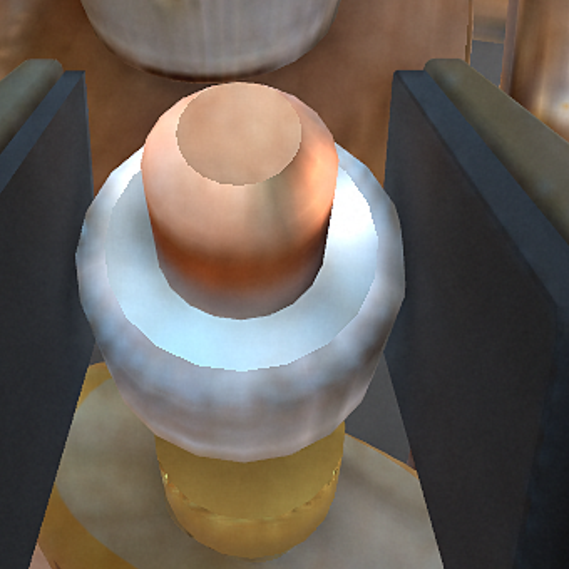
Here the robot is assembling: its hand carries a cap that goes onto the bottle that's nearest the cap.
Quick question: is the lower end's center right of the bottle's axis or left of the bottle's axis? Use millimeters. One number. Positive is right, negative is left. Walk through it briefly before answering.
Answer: Lower end at (241, 324), bottle at (248, 426)
Gap along the axis ≈ 22.5 mm
Pushed straight on, it lands at (244, 414)
Its miss has a component of 4.1 px left
Scale that way ≈ 7.61 px/mm
Offset = 4.1 / 7.61 = 0.5 mm
So: -0.5

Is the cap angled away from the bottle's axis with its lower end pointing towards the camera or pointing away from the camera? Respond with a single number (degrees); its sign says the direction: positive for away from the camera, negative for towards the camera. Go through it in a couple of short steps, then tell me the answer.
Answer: If it were straight, the cap would be seen about 32° from end-on
It's seen about 23° from end-on
Its top leans 32 - 23 = 9° towards the camera, so its lower end points away from the camera
So: 9

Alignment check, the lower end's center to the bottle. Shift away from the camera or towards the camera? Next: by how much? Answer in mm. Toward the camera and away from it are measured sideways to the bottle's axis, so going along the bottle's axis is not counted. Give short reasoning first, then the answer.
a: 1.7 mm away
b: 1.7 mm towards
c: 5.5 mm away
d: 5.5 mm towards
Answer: Lower end at (241, 324), bottle at (248, 426)
Gap along the axis ≈ 22.5 mm
Pushed straight on, it lands at (244, 414)
Its miss has a component of 12.0 px away from the camera
Scale that way ≈ 6.94 px/mm
Offset = 12.0 / 6.94 = 1.7 mm
So: b
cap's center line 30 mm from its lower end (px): (239, 177)
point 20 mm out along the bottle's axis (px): (246, 348)
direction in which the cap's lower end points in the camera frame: [0.04, 0.44, 0.90]
